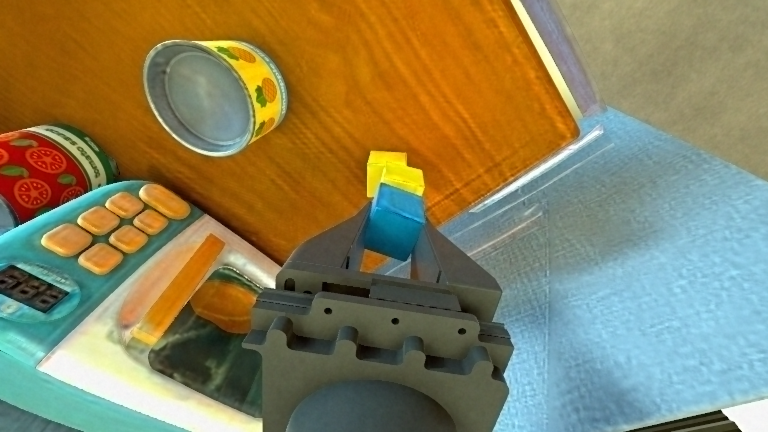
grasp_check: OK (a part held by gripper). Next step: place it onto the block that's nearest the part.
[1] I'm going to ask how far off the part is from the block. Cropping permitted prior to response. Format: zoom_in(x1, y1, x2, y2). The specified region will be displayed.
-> zoom_in(330, 120, 460, 250)
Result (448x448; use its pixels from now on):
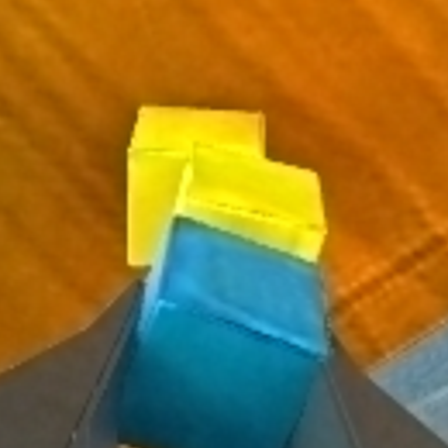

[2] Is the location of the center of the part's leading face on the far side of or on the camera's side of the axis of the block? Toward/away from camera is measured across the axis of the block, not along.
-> camera's side

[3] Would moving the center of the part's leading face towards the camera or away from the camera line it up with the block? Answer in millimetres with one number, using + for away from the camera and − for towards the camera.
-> 3

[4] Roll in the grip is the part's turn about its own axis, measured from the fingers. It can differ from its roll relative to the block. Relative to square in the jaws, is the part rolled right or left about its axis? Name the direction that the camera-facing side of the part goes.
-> right

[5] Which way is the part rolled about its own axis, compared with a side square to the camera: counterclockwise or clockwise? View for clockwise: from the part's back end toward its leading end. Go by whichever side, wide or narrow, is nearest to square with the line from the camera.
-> clockwise

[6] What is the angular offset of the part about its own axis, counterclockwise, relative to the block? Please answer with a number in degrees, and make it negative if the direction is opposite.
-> -8

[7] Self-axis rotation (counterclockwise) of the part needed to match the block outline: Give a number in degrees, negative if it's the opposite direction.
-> 8
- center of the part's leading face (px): (220, 304)
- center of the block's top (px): (234, 282)
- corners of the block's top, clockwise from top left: (179, 195), (328, 229), (285, 362), (148, 332)
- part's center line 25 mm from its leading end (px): (214, 383)
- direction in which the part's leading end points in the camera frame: [0.07, -0.54, 0.84]
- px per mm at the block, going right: 5.1
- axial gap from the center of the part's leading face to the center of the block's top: 14 mm
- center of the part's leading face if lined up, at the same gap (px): (233, 319)
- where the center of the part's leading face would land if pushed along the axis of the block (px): (223, 268)
